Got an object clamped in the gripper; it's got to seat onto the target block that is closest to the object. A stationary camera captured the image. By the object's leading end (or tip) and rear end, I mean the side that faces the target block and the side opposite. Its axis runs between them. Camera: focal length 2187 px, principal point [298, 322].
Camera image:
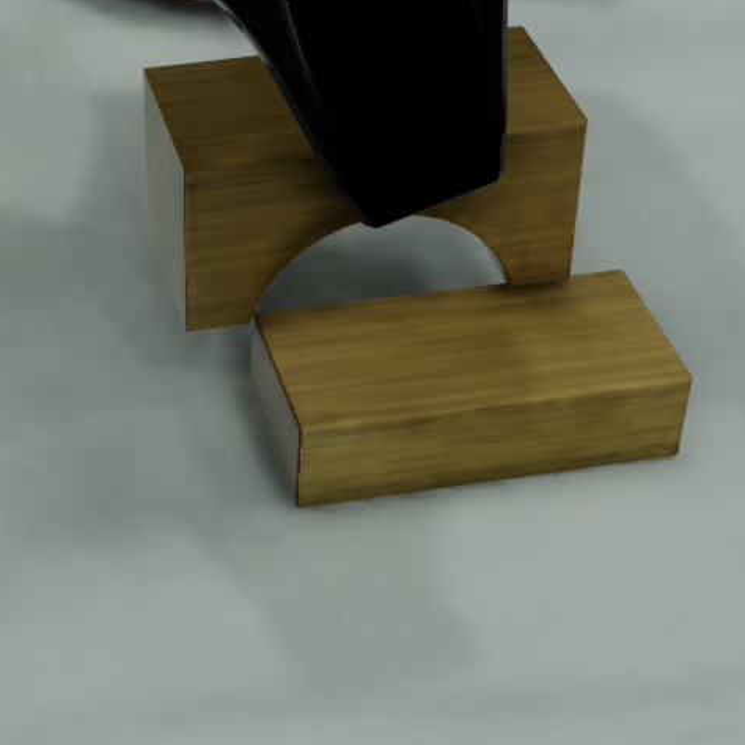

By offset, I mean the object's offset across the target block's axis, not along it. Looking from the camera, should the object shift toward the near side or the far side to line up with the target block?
Near side
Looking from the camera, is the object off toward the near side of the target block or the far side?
Far side
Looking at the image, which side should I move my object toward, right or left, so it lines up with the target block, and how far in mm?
Right, 18.1 mm
